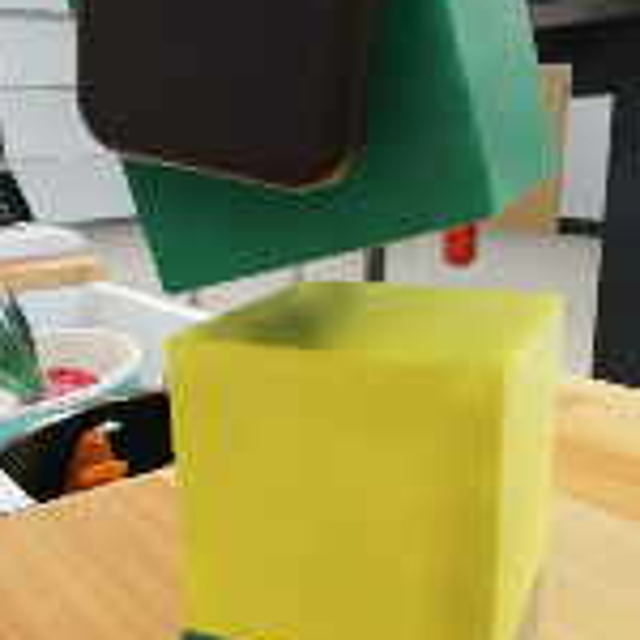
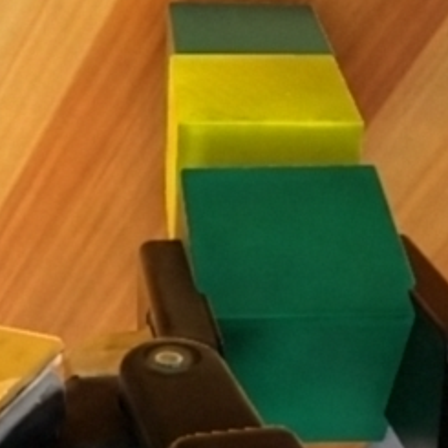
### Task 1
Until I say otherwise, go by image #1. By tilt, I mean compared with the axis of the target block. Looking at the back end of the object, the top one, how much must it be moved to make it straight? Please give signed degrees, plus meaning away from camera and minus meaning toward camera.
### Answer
-2°

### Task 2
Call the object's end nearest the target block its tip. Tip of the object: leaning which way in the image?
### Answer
Right

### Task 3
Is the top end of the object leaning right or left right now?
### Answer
Left

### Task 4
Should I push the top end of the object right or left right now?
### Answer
Right

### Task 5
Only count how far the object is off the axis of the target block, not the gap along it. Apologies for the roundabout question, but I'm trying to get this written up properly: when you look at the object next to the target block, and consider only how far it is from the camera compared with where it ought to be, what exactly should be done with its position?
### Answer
Move it closer to the camera

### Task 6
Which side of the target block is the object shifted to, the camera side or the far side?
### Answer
The far side, 0.7 mm.
